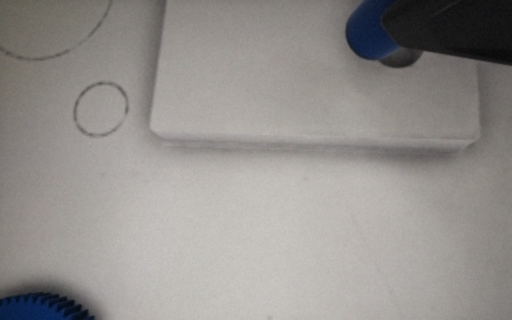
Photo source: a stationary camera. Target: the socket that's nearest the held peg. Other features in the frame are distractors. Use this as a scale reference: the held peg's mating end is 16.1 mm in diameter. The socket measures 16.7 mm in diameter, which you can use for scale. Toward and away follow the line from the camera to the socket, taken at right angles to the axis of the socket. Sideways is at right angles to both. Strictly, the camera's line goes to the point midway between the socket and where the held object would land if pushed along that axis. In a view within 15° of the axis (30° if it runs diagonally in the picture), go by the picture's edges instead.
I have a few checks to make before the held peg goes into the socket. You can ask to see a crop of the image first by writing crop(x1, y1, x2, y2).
crop(230, 0, 430, 200)
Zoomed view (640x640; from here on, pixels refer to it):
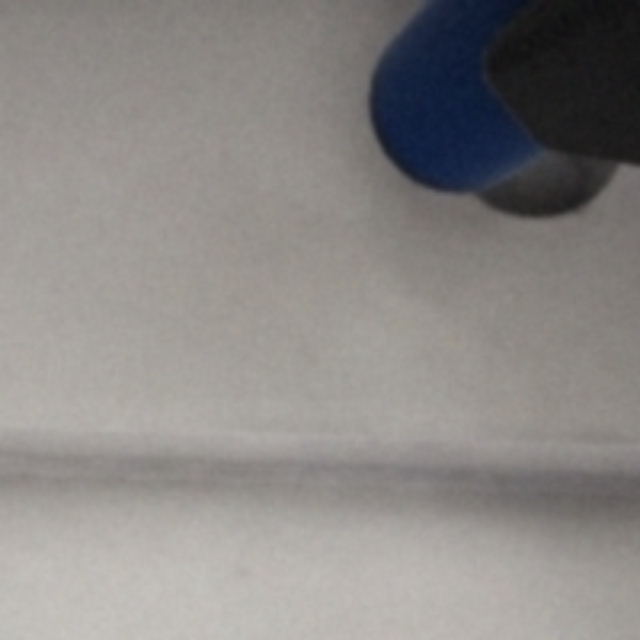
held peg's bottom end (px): x=455, y=104
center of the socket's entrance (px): x=535, y=139
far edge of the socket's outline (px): x=560, y=68
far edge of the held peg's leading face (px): x=488, y=22
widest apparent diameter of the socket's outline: 173 px
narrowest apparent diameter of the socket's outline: 149 px
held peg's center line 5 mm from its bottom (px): x=478, y=85
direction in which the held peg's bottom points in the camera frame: [-0.09, 0.00, 1.00]
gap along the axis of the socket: 17 mm
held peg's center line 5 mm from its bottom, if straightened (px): x=464, y=72
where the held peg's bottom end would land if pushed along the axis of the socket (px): x=428, y=194

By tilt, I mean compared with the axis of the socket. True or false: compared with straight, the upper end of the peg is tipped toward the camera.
True

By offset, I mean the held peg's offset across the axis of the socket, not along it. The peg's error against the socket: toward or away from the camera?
Toward
